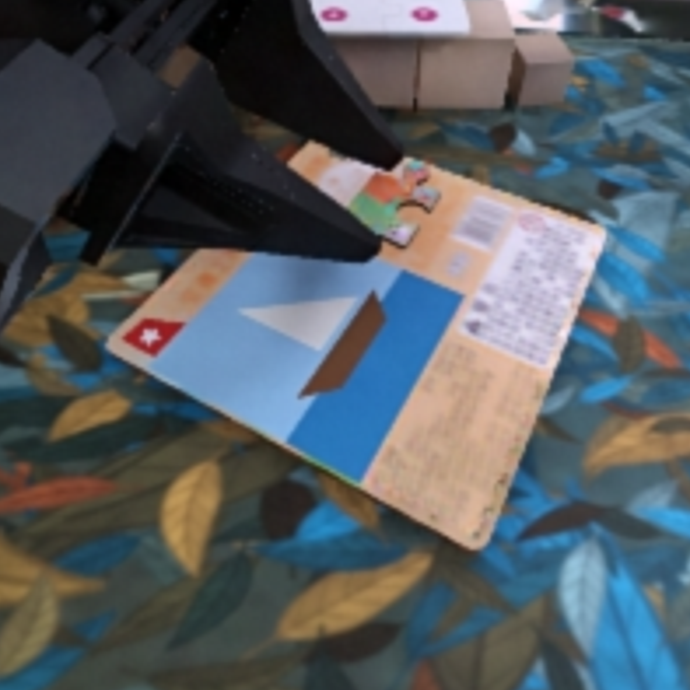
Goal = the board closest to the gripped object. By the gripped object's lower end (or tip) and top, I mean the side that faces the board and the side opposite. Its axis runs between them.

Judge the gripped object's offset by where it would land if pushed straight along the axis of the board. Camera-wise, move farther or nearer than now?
Nearer

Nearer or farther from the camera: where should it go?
nearer

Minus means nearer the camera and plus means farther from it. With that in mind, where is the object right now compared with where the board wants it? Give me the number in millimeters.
+6.0 mm

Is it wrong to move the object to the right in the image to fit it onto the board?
Yes
